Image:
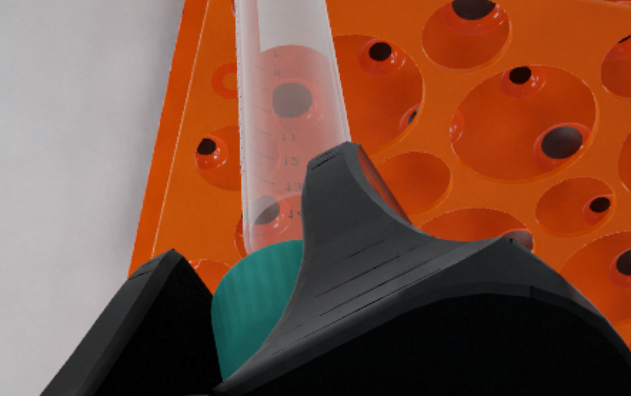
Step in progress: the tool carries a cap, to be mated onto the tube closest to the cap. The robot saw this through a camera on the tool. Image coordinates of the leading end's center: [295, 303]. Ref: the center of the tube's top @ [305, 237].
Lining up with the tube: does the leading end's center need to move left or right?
right
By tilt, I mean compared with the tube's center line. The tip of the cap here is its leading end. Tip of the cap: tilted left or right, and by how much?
Left by 5°
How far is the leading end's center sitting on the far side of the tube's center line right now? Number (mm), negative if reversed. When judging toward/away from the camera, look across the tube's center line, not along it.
-1.7
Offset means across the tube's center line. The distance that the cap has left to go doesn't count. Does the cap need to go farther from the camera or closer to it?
Farther from the camera, by 1.7 mm.
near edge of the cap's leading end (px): [289, 238]
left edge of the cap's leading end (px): [211, 316]
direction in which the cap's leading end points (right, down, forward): [-0.13, -0.52, 0.85]
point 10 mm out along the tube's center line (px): [311, 291]
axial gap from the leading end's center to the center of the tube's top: 13.5 mm
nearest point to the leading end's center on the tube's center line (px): [313, 311]
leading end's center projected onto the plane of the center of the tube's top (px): [289, 229]
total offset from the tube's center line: 2.7 mm
